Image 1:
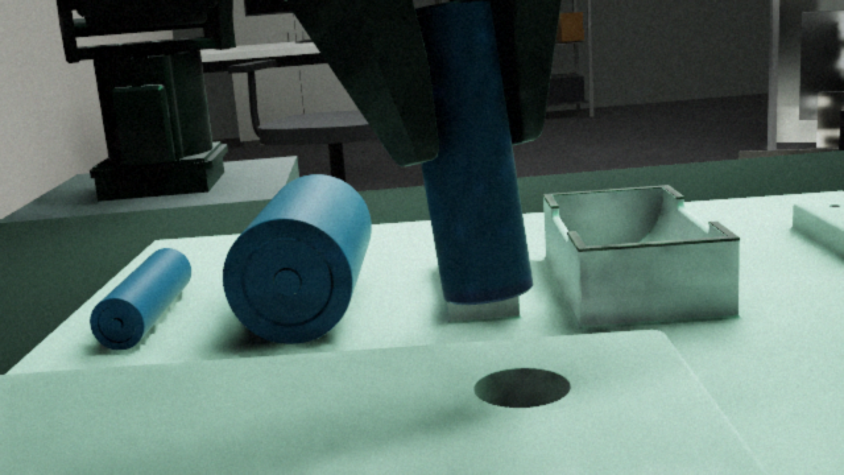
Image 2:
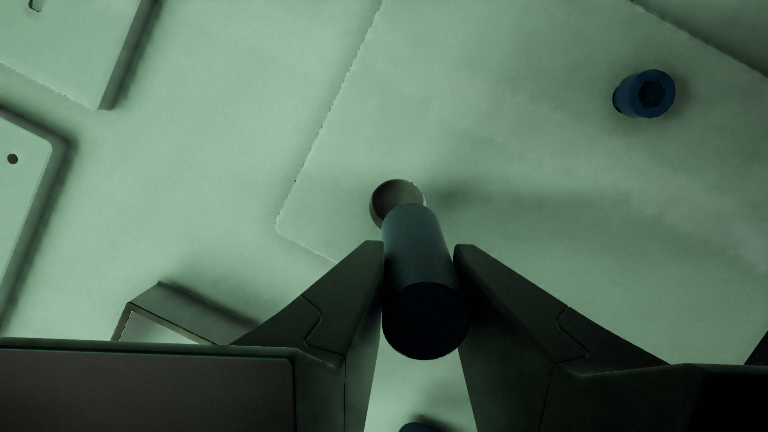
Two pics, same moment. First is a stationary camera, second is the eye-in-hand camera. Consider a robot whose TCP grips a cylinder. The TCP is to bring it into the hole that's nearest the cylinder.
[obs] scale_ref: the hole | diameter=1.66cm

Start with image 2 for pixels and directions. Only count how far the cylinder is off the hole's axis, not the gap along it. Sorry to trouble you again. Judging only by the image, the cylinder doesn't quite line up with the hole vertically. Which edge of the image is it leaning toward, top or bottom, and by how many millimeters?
Bottom, 3.5 mm
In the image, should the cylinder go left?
Yes
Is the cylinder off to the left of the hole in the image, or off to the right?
It's off to the right.
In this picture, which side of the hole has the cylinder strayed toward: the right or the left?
It has strayed toward the right.
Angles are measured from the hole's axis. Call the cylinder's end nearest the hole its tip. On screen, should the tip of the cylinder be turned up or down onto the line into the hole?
down
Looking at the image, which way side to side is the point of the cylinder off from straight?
Left
